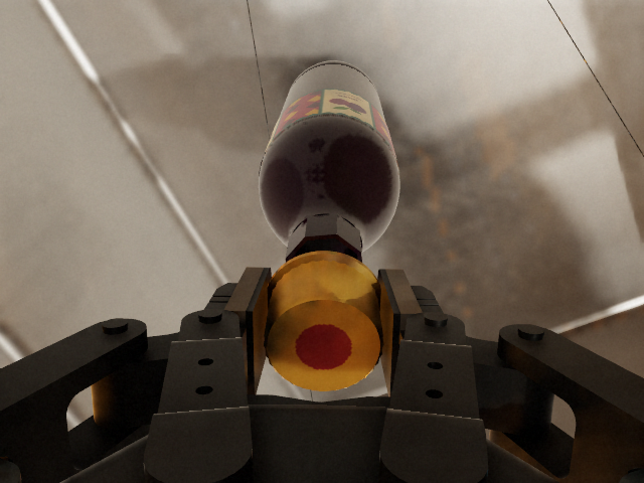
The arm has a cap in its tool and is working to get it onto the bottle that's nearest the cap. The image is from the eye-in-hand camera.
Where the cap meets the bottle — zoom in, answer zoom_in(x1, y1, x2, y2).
zoom_in(190, 150, 450, 410)
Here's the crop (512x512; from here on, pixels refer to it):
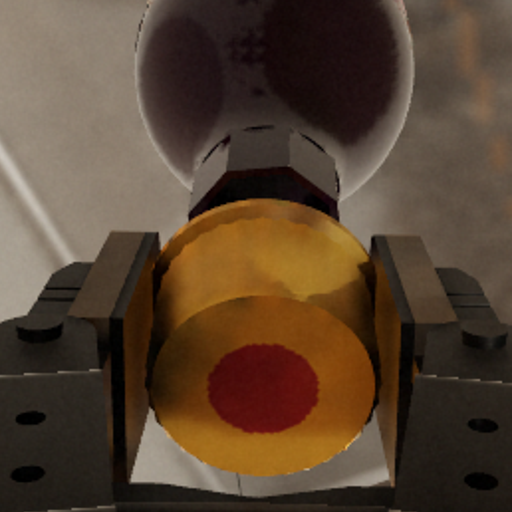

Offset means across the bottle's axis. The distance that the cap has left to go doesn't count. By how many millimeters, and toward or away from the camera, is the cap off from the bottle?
4 mm toward the camera.

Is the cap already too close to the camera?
Yes

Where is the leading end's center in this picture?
(263, 302)

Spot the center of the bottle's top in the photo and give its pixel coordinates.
(265, 235)

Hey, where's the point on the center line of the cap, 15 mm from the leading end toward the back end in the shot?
(263, 365)

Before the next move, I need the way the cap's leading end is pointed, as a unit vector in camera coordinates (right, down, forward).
[0.01, -0.45, 0.89]

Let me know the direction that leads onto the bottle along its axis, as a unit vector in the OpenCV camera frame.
[0.03, -0.44, 0.90]

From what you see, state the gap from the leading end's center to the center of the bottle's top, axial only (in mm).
26 mm

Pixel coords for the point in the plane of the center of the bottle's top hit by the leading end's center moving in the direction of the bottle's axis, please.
(268, 215)

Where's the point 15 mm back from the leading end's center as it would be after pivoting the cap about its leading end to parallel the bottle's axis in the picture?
(260, 364)

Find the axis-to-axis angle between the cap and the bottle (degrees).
2°
